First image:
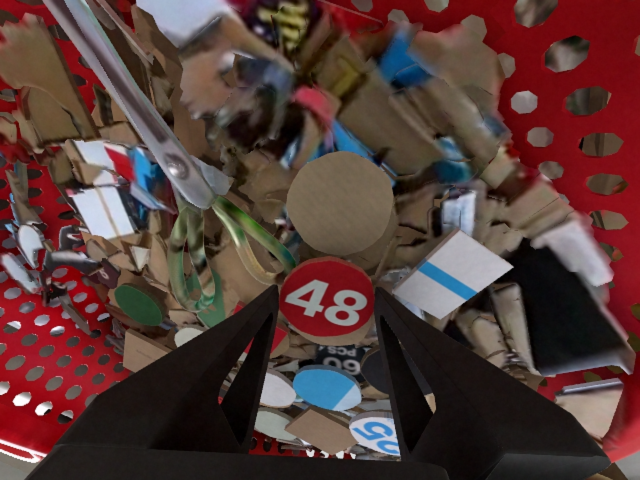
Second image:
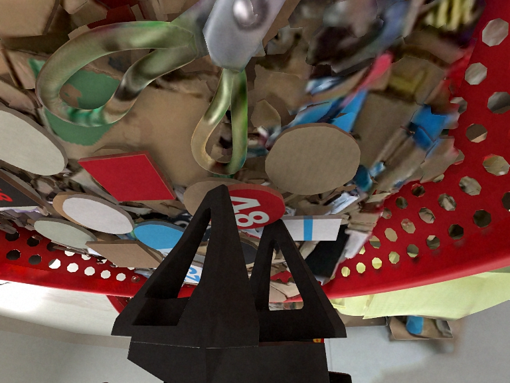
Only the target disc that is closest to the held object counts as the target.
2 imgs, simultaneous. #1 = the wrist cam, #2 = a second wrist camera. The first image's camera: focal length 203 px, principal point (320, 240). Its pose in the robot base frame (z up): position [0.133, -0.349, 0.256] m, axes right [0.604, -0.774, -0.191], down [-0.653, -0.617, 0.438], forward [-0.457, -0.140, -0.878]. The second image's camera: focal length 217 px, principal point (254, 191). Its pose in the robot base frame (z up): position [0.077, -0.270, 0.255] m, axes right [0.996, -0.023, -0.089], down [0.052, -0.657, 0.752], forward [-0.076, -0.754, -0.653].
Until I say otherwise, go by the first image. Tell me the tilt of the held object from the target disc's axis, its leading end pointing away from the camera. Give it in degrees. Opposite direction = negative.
2

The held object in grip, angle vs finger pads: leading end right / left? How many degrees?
Unclear from this view: somewhere between 6° left and 32° right. A closer look or another angle would help.

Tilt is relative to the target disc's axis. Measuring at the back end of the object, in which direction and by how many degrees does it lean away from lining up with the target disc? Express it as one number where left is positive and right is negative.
-9°

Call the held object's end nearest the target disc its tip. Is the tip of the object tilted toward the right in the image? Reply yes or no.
no

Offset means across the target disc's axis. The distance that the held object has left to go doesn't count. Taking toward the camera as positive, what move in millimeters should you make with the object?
-22 mm
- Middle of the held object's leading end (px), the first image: (326, 298)
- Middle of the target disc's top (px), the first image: (327, 315)
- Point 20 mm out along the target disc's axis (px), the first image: (321, 341)
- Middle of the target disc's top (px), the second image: (223, 207)
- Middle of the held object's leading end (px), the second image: (243, 206)
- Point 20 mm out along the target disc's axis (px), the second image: (218, 230)
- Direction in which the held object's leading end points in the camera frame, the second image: [-0.02, -0.83, 0.56]
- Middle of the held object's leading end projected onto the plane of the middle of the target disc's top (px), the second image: (245, 197)
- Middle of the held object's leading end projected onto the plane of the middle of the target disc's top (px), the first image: (328, 289)
